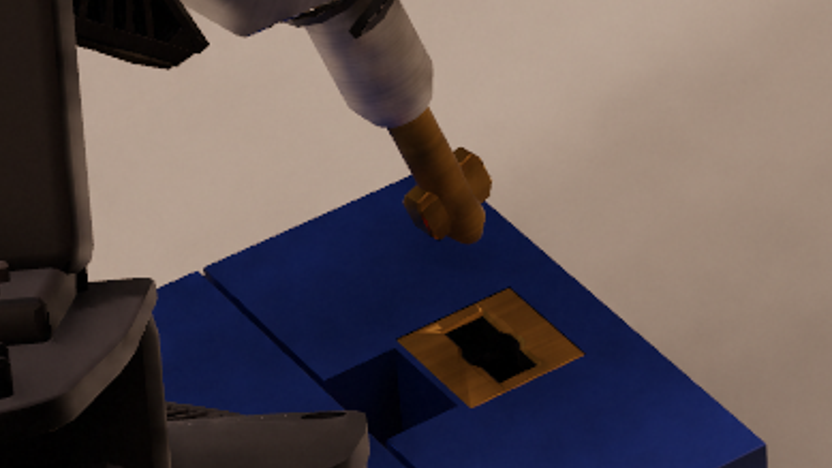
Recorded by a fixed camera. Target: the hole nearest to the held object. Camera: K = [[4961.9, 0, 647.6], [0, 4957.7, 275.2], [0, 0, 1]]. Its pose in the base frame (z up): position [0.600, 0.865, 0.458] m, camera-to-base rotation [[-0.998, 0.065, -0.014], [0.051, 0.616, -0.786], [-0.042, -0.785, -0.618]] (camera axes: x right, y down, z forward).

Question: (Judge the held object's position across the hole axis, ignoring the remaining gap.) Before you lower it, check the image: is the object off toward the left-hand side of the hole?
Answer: Yes
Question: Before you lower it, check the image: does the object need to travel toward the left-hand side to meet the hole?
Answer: No
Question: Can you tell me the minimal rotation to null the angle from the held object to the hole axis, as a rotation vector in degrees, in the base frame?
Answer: [5, -18, 0]
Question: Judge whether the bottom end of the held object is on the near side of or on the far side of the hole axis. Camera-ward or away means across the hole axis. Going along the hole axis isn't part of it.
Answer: Far side
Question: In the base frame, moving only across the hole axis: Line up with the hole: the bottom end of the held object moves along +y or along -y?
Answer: +y
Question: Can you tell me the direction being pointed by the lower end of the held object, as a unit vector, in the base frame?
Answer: [-0.30, -0.09, -0.95]
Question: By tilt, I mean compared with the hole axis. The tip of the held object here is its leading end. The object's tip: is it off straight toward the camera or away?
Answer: Away, by 5.1°.
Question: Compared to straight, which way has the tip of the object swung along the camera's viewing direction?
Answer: Away from the camera
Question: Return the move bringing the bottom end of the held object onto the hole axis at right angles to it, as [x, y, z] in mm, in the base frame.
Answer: [-1.4, 5.3, 0.0]
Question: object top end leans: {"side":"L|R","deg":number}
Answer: {"side":"L","deg":17.7}
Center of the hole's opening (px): [490, 346]
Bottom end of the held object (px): [472, 237]
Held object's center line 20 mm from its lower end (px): [415, 130]
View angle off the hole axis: 51.1°
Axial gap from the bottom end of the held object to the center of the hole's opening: 14.1 mm
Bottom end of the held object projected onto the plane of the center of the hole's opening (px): [478, 322]
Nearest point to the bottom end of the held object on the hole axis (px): [483, 261]
